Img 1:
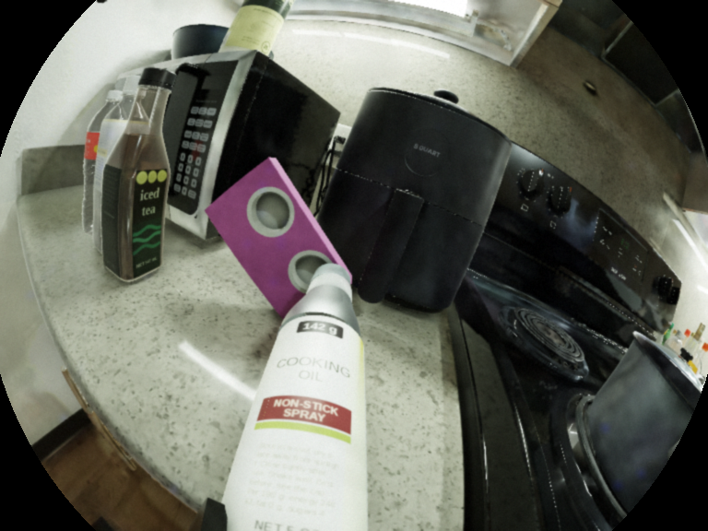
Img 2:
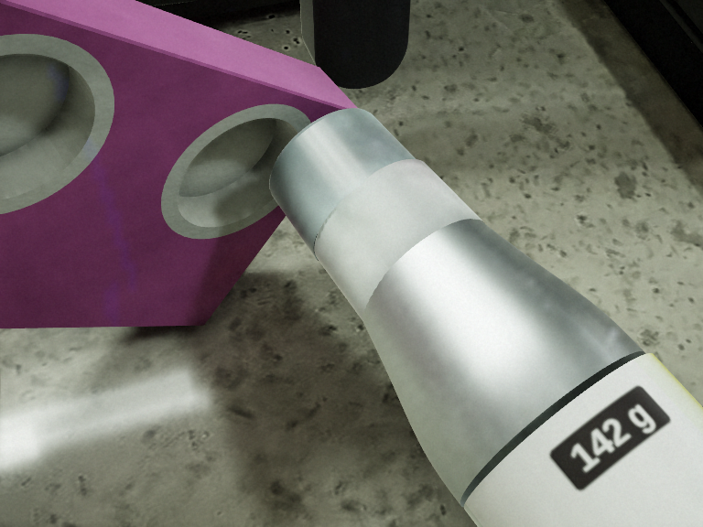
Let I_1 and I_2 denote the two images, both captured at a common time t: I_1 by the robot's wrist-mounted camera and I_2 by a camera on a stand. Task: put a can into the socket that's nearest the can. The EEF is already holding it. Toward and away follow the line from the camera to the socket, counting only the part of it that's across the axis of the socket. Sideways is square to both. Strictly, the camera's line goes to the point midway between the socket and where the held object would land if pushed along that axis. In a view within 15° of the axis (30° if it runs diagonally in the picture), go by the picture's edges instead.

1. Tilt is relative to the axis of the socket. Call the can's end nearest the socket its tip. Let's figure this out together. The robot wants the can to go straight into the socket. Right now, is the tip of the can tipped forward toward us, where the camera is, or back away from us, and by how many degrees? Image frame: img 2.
Forward toward us, 3 degrees.
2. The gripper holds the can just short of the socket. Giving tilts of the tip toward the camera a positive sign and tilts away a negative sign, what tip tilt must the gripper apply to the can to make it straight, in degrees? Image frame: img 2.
-3°
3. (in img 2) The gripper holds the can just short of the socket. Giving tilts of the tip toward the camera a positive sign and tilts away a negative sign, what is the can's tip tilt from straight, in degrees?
+3°
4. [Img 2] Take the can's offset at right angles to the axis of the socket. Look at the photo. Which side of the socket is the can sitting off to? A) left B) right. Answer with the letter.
B
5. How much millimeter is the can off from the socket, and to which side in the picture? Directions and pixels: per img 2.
19.1 mm to the right
